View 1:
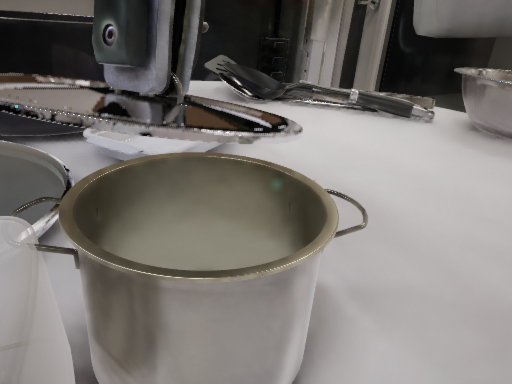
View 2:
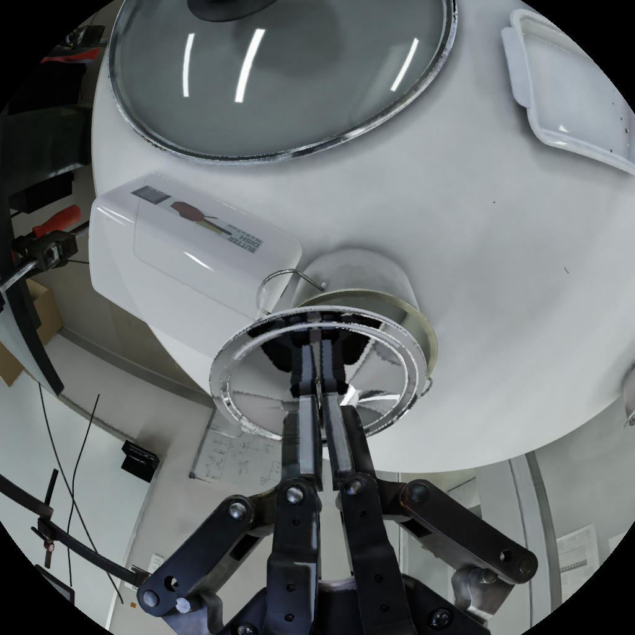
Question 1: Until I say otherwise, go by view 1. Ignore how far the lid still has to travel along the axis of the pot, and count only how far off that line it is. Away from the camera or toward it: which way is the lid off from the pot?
toward
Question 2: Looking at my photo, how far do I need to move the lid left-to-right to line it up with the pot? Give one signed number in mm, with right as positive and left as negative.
+19.7 mm
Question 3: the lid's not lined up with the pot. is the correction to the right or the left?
to the right
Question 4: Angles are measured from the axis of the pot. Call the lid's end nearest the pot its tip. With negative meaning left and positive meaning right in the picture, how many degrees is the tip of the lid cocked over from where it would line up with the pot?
-7°
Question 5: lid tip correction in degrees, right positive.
7
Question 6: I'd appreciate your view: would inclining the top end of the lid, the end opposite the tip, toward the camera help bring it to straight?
Yes
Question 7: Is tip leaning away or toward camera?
toward
